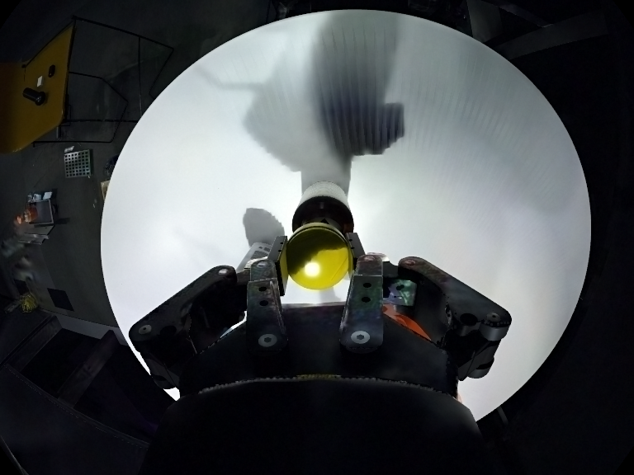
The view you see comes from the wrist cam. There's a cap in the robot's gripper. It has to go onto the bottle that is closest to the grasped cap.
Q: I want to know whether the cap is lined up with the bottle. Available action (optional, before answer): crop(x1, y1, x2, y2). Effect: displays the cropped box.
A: crop(270, 200, 370, 300)
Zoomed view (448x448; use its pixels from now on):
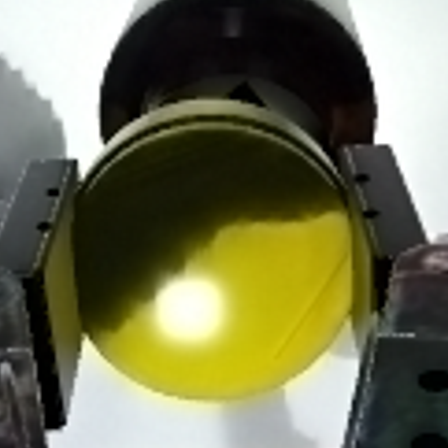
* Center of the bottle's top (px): (233, 170)
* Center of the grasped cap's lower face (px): (211, 235)
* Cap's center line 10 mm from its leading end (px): (212, 260)
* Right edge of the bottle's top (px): (334, 179)
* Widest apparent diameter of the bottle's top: 201 px
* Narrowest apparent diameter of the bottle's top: 186 px
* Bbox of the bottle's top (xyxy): [134, 74, 333, 261]
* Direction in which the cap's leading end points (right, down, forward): [-0.01, -0.28, 0.96]
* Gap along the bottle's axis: 19 mm
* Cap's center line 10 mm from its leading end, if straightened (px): (208, 266)
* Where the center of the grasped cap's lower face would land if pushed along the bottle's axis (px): (216, 184)
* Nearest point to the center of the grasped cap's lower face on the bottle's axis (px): (230, 220)

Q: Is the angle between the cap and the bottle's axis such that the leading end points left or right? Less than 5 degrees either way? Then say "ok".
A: ok

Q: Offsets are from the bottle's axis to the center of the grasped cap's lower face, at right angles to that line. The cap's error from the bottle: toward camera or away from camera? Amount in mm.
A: Away from camera, 3 mm.

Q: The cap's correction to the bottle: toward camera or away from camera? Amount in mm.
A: Toward camera, 3 mm.
